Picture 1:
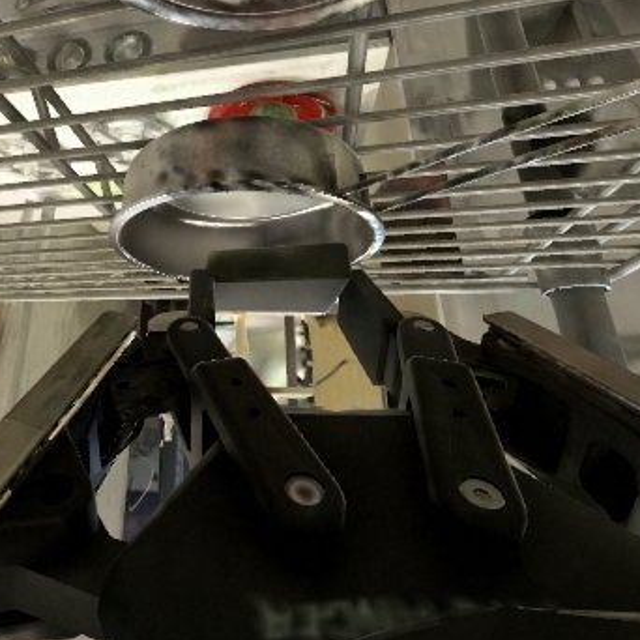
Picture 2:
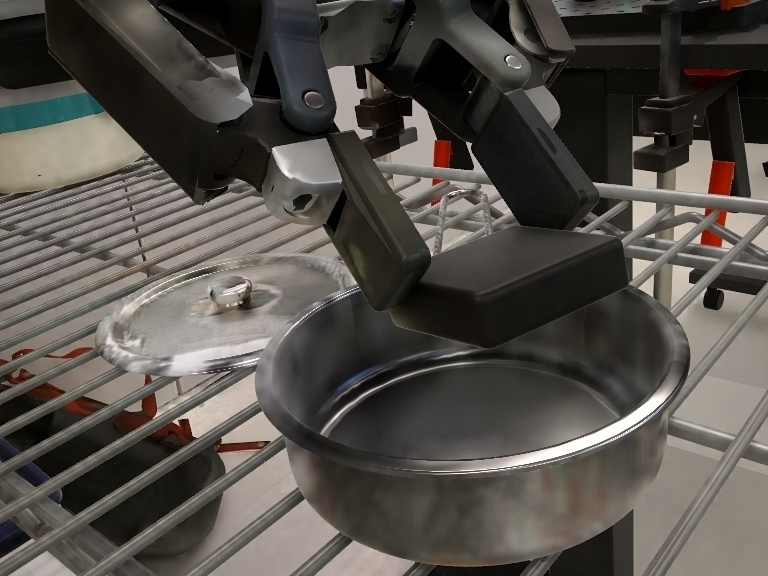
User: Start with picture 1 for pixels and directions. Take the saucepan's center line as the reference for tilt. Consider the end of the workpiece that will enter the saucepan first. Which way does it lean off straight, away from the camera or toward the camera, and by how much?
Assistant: Away from the camera, 6°

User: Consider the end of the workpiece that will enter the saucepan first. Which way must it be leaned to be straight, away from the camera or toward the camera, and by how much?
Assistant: Toward the camera, 6°

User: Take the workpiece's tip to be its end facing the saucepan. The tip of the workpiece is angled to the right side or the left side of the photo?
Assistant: It is angled to the left side.

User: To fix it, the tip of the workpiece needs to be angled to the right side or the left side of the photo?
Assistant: It needs to be angled to the right side.

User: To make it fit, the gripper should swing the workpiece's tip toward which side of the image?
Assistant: Right

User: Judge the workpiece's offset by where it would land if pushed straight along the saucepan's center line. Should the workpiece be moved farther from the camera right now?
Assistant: No

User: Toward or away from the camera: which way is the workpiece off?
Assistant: Away from the camera

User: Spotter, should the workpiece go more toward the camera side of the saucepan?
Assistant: Yes

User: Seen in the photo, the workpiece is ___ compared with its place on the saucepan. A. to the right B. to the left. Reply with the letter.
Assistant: A
